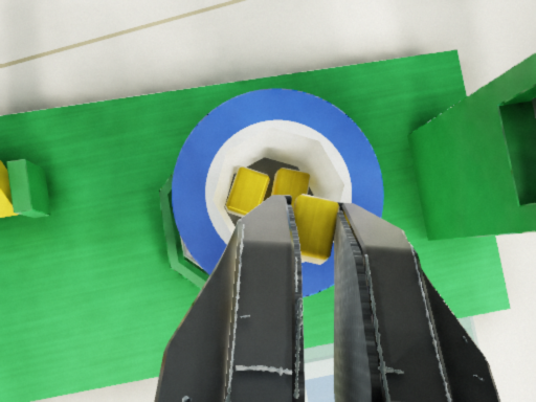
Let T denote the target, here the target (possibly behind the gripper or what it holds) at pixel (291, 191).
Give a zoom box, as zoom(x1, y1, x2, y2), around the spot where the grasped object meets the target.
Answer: zoom(170, 130, 420, 380)
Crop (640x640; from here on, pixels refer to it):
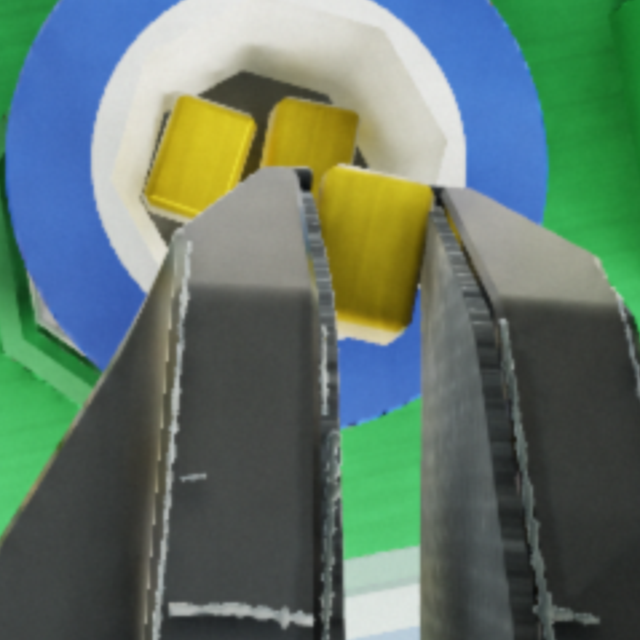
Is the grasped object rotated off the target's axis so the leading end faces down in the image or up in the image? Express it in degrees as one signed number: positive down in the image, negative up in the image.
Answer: 8
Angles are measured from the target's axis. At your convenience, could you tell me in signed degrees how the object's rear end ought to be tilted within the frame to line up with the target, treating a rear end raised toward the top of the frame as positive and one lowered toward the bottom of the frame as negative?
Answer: -8°
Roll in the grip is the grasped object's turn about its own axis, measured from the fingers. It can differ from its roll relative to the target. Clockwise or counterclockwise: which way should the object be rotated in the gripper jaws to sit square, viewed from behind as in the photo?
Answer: Counterclockwise
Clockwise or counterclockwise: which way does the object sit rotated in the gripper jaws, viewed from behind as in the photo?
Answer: Clockwise
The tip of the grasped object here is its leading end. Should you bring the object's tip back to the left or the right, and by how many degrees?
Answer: The left, 4°
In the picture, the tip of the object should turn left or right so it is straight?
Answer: left
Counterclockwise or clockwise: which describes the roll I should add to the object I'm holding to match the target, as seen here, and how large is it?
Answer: Counterclockwise, 2°.
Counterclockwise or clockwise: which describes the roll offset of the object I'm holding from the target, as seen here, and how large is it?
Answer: Clockwise, 2°.
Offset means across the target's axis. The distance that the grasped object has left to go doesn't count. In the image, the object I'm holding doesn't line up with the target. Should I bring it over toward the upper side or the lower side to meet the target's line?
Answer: upper
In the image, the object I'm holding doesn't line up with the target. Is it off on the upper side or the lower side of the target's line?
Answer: lower
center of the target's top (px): (311, 159)
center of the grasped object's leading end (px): (358, 265)
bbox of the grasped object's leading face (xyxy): [290, 183, 424, 349]
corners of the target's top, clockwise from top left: (278, 91), (364, 108), (344, 226), (257, 210)
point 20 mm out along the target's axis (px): (343, 130)
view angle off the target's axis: 10 degrees
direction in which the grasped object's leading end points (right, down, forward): [-0.02, 0.23, 0.97]
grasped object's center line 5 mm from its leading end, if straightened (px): (369, 262)
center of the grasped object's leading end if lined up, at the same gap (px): (355, 119)
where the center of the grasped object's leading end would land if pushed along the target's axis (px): (312, 278)
